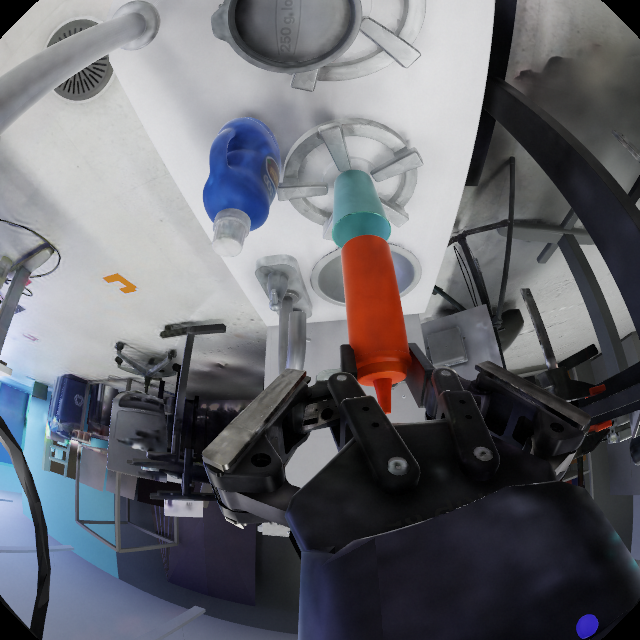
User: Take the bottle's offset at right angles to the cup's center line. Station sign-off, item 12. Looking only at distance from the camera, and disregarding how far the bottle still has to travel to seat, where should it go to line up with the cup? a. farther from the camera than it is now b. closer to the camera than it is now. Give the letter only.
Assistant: a
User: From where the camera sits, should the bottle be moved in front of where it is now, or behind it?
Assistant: behind
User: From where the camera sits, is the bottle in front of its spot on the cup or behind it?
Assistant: in front
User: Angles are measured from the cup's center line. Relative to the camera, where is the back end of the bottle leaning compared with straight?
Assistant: Toward the camera
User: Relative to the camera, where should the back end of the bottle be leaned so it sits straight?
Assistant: Away from the camera
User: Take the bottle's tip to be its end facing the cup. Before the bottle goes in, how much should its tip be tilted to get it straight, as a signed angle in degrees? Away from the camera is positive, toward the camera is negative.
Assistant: -2.3°
